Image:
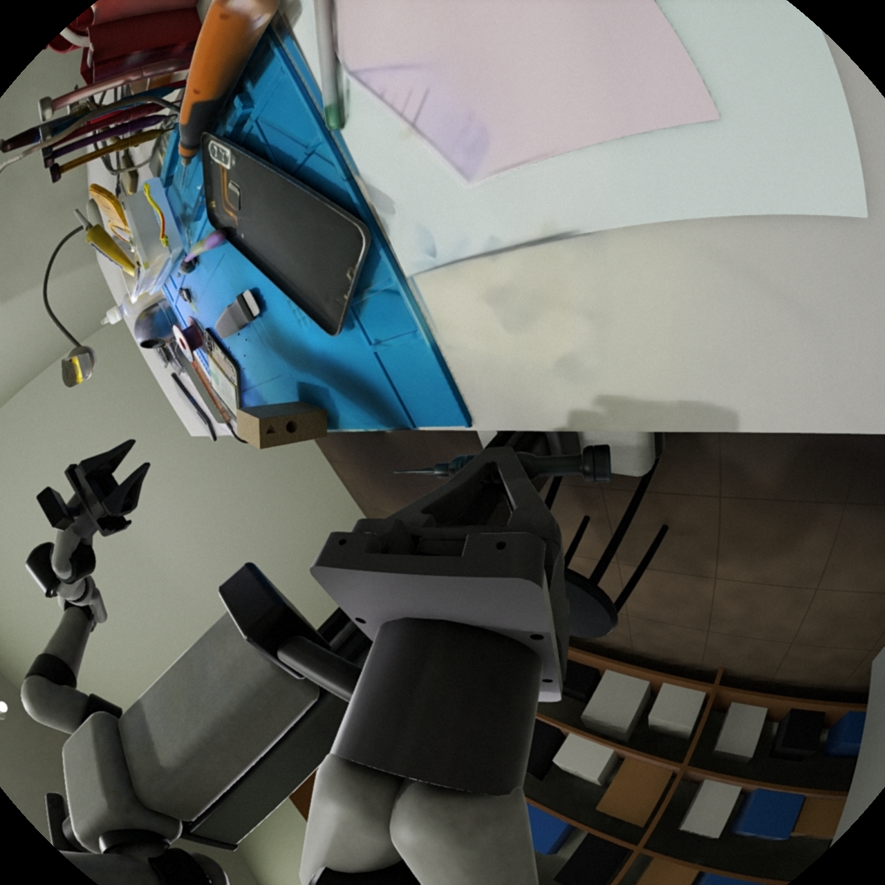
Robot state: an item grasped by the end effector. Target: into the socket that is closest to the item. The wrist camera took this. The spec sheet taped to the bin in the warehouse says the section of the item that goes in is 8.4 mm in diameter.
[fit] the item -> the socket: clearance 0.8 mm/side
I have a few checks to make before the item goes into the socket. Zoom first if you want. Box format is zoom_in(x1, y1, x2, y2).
zoom_in(280, 350, 490, 560)
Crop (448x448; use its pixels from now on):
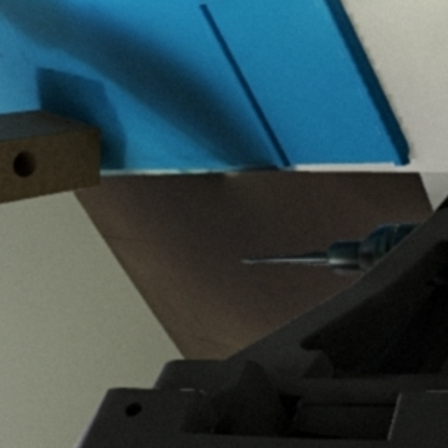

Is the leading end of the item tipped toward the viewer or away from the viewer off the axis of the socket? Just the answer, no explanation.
toward

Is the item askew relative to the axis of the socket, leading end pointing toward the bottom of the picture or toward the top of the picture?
down
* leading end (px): (239, 260)
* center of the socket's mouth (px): (25, 164)
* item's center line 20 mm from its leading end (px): (306, 258)
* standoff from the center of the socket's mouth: 113.3 mm
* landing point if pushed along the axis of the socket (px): (23, 170)
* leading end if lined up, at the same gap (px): (241, 252)
